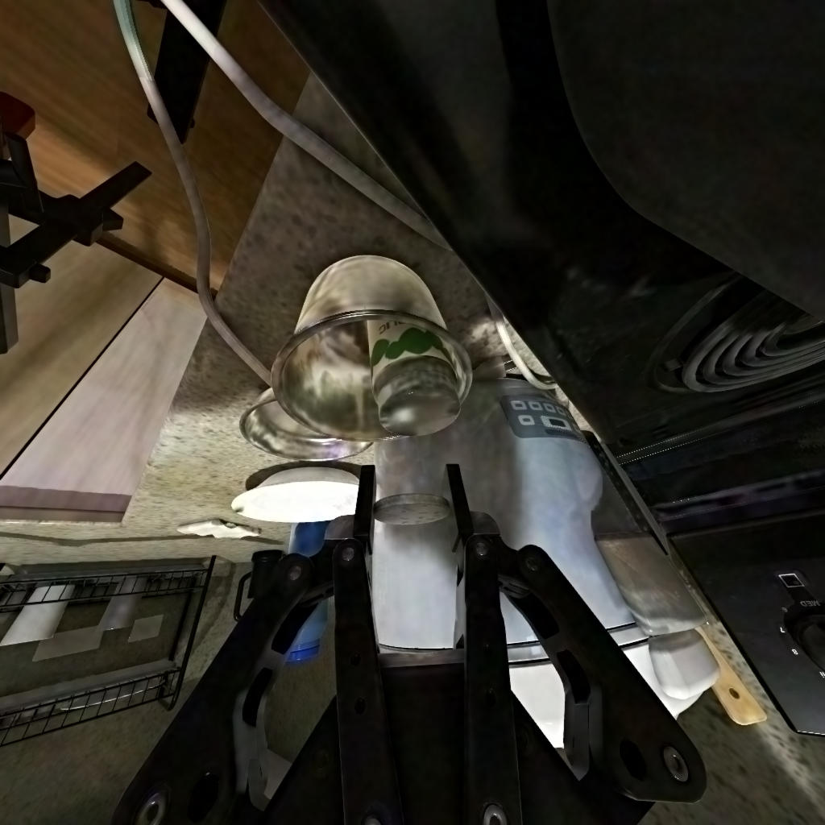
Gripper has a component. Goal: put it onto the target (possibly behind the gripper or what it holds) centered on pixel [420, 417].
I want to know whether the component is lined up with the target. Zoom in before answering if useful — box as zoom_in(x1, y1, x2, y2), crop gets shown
zoom_in(310, 360, 490, 540)
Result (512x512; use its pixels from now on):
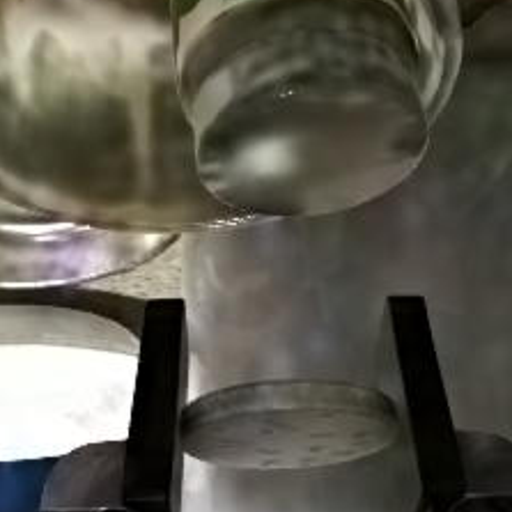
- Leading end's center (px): (287, 413)
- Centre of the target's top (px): (314, 162)
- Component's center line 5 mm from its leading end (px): (288, 442)
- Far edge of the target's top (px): (318, 218)
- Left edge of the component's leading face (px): (179, 421)
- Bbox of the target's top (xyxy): [197, 88, 430, 219]
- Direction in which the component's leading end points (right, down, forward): [-0.05, -0.80, 0.59]
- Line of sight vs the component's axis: 74°
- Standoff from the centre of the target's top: 34 mm
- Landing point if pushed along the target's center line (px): (265, 241)

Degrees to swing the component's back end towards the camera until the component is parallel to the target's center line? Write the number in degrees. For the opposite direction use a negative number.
-3

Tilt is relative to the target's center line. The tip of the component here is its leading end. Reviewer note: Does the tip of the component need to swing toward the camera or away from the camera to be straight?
The tip needs to swing 3° toward the camera.

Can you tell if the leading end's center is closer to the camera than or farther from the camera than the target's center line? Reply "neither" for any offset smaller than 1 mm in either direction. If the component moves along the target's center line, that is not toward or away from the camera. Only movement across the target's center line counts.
Farther

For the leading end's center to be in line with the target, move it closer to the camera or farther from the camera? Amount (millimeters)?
Closer, 27 mm

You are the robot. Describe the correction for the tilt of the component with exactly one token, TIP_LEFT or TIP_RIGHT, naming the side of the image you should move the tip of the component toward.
TIP_LEFT

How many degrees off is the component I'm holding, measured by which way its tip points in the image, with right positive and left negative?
4°
